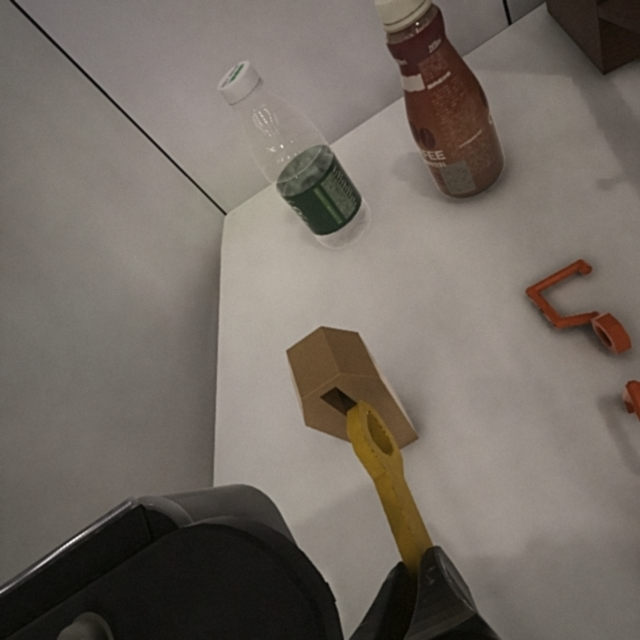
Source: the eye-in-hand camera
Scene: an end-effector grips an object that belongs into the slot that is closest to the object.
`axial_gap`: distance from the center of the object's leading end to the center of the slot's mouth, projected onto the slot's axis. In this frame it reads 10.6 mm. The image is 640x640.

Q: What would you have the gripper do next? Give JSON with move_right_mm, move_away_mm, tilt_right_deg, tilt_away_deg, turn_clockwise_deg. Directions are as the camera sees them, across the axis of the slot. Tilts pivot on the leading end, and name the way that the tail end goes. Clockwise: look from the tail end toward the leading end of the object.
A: {"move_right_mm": -7.9, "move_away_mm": 7.1, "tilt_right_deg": 1, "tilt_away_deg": 3, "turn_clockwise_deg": 10}
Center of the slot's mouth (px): (342, 402)
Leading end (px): (359, 406)
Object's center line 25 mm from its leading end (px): (376, 448)
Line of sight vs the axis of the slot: 56°
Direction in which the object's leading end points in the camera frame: [-0.24, -0.64, 0.73]
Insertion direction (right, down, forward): [-0.27, -0.66, 0.70]
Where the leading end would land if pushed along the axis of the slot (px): (353, 390)
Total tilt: 3°
